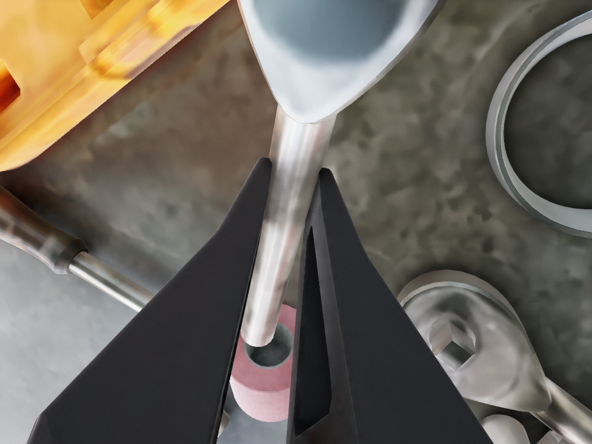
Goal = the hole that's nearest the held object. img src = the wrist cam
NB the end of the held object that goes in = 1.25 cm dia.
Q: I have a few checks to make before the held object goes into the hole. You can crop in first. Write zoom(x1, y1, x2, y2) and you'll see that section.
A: zoom(200, 270, 330, 400)
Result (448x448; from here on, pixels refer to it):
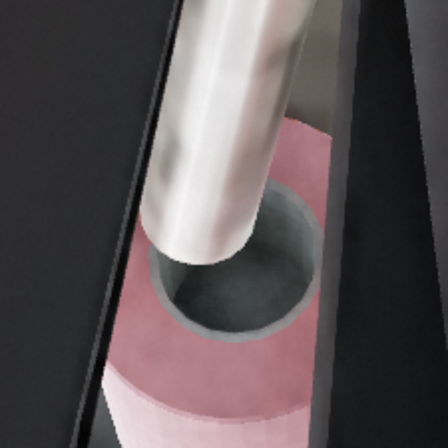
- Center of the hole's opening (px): (237, 254)
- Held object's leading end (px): (196, 219)
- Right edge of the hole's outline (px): (316, 243)
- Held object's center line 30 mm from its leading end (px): (233, 53)
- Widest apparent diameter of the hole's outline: 160 px
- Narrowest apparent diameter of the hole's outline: 149 px
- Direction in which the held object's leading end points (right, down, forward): [-0.18, 0.71, 0.68]
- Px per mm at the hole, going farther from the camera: 8.3
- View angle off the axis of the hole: 23.6 deg
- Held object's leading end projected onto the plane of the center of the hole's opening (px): (200, 251)

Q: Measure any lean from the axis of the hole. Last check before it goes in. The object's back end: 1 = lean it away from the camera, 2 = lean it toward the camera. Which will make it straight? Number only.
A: 2

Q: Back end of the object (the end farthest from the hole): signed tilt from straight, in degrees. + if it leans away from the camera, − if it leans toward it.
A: 5.3°

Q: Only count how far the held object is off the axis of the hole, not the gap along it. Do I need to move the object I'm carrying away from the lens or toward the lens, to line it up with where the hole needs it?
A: I need to move it toward the lens.

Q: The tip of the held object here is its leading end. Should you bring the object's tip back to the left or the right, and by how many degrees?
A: The right, 10.9°

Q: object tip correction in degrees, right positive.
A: 10.9
